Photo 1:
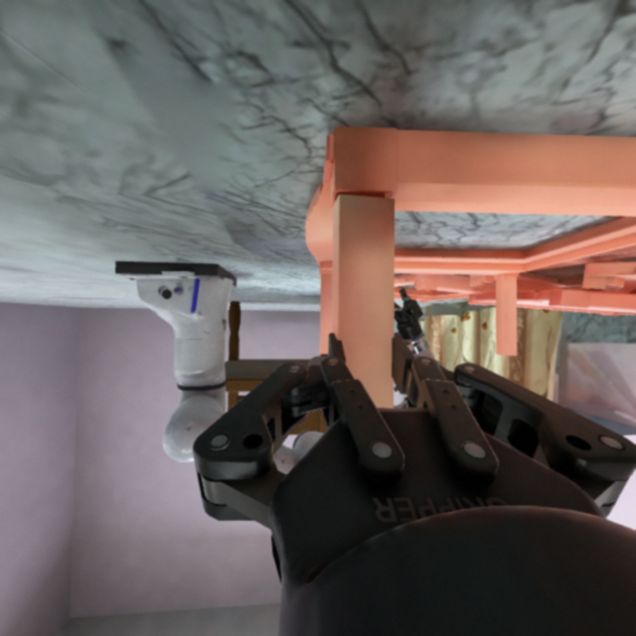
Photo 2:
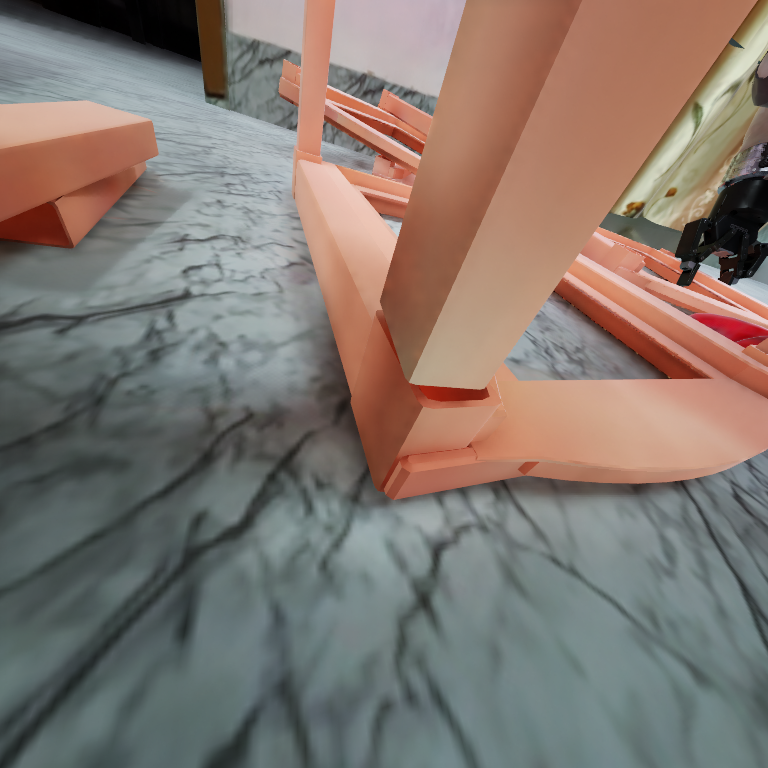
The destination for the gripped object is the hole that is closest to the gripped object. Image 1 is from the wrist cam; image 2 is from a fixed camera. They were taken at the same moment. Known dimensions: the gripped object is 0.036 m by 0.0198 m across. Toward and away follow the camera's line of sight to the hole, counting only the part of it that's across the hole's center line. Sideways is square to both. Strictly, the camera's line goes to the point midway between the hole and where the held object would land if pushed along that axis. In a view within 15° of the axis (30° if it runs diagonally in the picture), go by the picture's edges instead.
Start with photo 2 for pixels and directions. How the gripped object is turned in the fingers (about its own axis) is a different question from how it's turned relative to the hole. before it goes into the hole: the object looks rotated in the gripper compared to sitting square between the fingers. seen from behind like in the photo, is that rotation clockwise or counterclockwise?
clockwise

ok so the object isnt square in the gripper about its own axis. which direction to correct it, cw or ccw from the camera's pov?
ccw

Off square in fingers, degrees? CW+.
+7°

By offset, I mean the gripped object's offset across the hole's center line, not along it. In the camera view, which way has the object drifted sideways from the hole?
To the left

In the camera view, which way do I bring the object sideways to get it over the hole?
To the right

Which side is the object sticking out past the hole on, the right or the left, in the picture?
left

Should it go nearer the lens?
No

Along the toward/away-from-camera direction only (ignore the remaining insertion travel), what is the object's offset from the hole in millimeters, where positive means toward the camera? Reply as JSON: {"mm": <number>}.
{"mm": 3}

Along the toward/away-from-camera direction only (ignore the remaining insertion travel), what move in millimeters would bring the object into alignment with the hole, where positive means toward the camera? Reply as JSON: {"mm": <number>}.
{"mm": -3}

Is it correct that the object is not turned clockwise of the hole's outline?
No

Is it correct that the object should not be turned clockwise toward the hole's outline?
Yes
